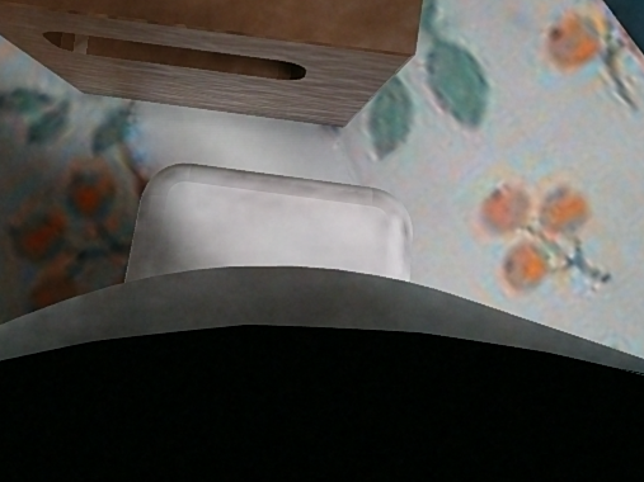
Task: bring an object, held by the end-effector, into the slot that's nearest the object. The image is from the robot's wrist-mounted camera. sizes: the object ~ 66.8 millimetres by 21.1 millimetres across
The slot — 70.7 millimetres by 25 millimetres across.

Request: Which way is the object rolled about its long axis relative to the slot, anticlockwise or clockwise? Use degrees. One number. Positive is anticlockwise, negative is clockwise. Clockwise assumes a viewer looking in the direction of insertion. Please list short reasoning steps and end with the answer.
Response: Across its leading end, its midline runs from [174, 167] to [388, 197]
Matched to the slot, that would run from [174, 167] to [389, 196]
So it's rolled about 1° clockwise
=> -1

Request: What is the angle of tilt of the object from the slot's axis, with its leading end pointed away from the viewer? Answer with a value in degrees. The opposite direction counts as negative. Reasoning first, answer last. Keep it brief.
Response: If it were straight, the object would be seen about 87° from end-on
It's seen about 68° from end-on
Its tail end leans 87 - 68 = 19° toward the viewer, so its leading end points away from the viewer
=> 19

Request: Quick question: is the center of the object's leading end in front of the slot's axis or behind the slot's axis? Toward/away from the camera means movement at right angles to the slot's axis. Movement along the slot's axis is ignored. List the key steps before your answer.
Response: Leading end at [281, 182], slot at [176, 57]
Gap along the axis ≈ 30.3 mm
Pushed straight in, it lands at [297, 64]
Its miss has a component of 10.3 px toward the viewer
Scale that way ≈ 0.81 px/mm
Offset = 10.3 / 0.81 = 12.7 mm
=> In front

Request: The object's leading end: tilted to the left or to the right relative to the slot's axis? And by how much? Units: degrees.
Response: 1 deg right

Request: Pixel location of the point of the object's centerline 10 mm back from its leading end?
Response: [276, 218]

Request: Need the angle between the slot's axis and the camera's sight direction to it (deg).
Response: 78

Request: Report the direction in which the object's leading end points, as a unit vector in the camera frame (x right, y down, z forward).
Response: [0.14, -0.93, 0.34]

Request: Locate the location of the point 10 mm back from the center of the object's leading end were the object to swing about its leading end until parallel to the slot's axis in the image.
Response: [275, 221]
